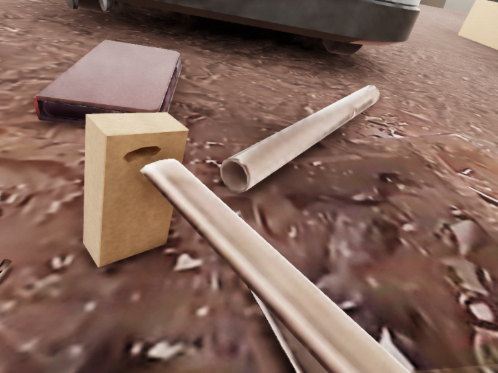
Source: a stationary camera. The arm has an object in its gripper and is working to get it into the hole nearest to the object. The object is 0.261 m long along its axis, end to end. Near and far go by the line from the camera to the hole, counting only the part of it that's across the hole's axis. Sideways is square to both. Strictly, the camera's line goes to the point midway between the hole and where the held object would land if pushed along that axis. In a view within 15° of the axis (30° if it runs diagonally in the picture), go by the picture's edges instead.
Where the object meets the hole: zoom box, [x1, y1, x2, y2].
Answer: [60, 80, 230, 250]
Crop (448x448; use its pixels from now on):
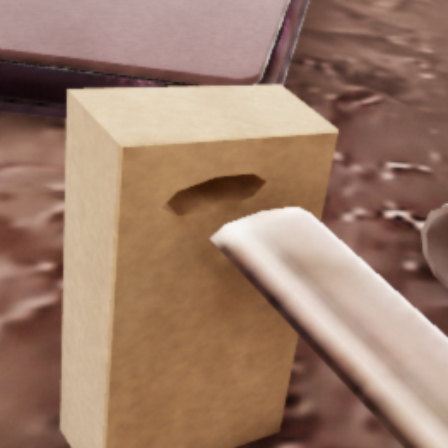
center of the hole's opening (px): [216, 194]
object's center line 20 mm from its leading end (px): [349, 311]
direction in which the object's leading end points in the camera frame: [-0.65, -0.53, 0.54]
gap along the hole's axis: 10 mm
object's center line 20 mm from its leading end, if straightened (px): [351, 312]
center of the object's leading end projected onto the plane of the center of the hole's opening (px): [222, 186]
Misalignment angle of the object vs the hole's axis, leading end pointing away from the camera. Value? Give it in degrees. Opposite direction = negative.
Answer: 1
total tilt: 1 degree
